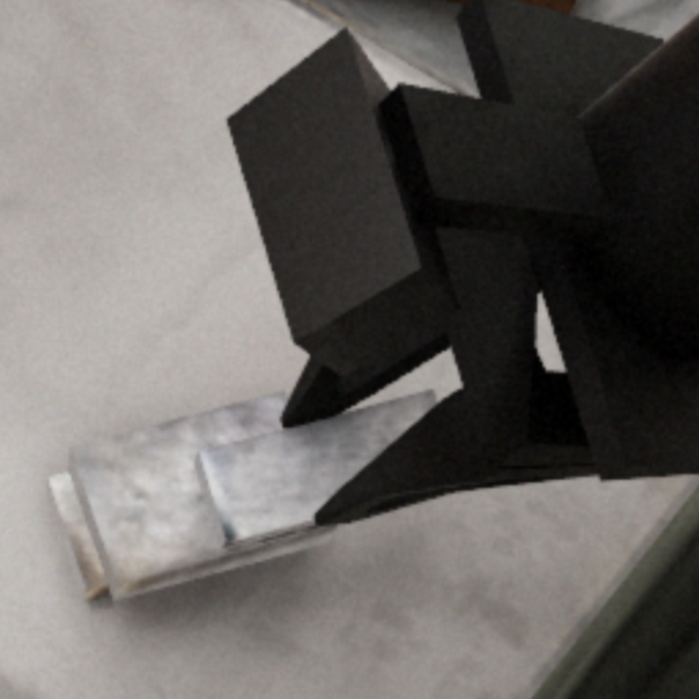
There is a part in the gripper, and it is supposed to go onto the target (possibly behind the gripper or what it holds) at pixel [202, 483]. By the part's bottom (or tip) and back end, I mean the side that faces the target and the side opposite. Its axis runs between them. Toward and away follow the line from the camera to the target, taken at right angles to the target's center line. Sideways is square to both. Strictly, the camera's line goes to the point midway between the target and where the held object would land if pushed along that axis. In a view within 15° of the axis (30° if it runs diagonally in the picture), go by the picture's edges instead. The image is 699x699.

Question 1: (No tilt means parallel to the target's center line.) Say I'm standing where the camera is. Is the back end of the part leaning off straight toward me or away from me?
Toward
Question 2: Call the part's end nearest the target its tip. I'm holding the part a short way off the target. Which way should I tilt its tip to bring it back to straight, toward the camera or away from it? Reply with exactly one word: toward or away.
toward
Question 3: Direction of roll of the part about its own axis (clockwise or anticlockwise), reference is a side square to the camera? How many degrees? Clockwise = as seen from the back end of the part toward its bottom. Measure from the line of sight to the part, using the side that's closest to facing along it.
36° clockwise
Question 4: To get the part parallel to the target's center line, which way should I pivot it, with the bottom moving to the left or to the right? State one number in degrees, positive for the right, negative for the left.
+6
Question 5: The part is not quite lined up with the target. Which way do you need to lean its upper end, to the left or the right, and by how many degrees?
To the left, 6°
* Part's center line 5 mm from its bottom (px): (327, 468)
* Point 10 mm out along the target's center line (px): (208, 464)
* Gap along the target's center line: 10.7 mm
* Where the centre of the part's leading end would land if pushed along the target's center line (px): (311, 495)
